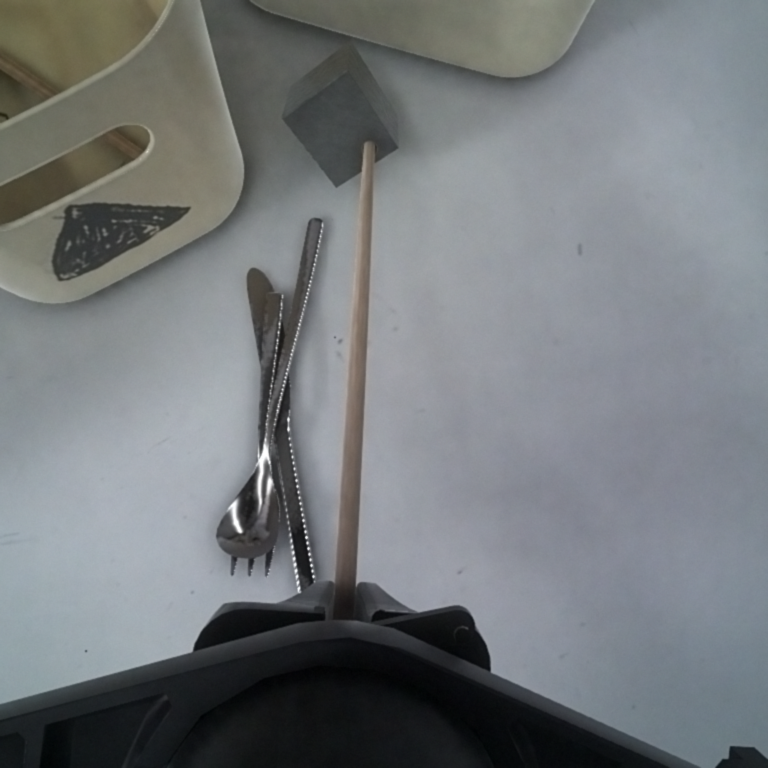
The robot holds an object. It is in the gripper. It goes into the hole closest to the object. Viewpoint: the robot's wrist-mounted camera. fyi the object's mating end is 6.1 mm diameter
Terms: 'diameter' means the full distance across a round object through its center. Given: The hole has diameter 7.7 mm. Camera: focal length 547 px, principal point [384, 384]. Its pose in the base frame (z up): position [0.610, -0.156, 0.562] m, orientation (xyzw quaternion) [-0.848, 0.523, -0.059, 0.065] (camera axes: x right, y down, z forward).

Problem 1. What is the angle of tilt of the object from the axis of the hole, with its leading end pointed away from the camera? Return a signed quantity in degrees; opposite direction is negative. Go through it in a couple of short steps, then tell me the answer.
If it were straight, the object would be seen about 25° from end-on
It's seen about 39° from end-on
Its tail end leans 39 - 25 = 14° further from the camera, so its leading end points nearer to the camera
Answer: -14
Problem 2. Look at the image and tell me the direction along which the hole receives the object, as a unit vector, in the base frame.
[0.77, 0.37, -0.52]
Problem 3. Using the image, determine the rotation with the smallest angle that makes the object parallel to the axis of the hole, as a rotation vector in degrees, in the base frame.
[-5, 12, 1]
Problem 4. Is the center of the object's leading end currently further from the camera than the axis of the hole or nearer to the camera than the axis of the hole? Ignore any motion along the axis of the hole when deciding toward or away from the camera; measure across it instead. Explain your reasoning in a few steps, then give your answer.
Leading end at [369, 144], hole at [369, 149]
Gap along the axis ≈ 3.7 mm
Pushed straight in, it lands at [369, 141]
Its miss has a component of 7.5 px nearer to the camera
Scale that way ≈ 1.89 px/mm
Offset = 7.5 / 1.89 = 4.0 mm
Answer: nearer
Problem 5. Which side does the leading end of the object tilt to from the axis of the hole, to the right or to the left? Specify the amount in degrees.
1° right
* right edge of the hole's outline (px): [377, 149]
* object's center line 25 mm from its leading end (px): [367, 179]
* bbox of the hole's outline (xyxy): [362, 141, 377, 156]
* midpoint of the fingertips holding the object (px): [344, 618]
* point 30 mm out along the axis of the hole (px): [368, 178]
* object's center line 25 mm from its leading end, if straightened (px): [368, 168]
